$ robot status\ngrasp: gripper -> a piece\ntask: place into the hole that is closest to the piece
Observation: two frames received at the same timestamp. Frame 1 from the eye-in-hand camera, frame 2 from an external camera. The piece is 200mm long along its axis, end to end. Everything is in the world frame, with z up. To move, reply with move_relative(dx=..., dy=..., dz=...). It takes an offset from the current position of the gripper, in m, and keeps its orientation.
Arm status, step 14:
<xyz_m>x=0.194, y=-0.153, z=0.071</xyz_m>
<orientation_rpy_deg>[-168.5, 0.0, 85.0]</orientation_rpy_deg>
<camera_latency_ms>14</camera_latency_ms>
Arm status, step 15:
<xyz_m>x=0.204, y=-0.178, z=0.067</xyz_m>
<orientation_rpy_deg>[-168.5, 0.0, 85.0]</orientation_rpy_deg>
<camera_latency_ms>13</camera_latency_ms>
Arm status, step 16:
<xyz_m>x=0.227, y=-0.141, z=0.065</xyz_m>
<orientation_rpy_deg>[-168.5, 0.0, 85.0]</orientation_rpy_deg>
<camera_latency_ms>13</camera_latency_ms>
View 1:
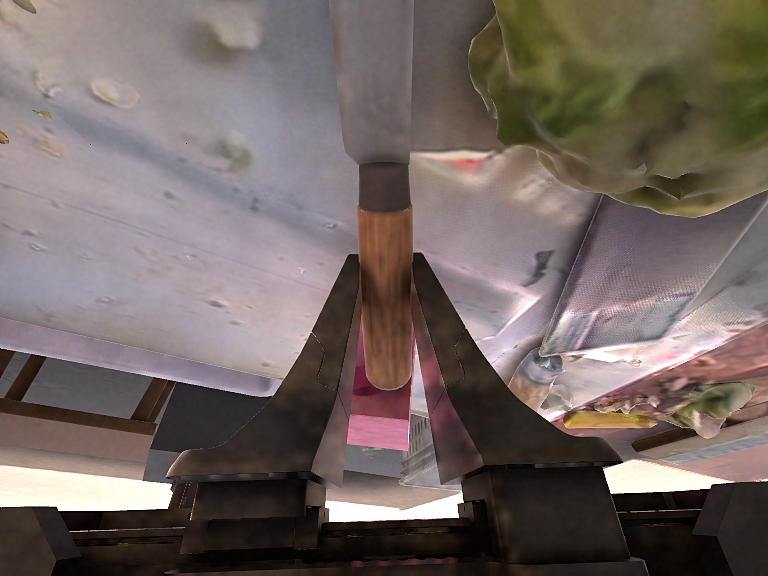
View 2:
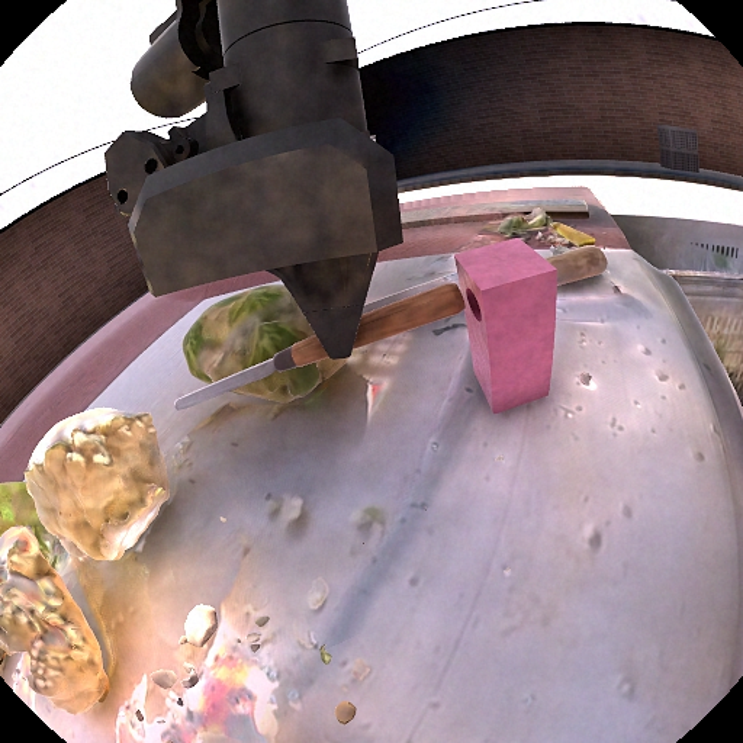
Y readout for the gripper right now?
-0.141
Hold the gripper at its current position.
move_relative(dx=0.000, dy=0.000, dz=0.000)
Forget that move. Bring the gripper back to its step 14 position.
move_relative(dx=-0.033, dy=-0.012, dz=0.006)
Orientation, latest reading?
[-168.5, 0.0, 85.0]
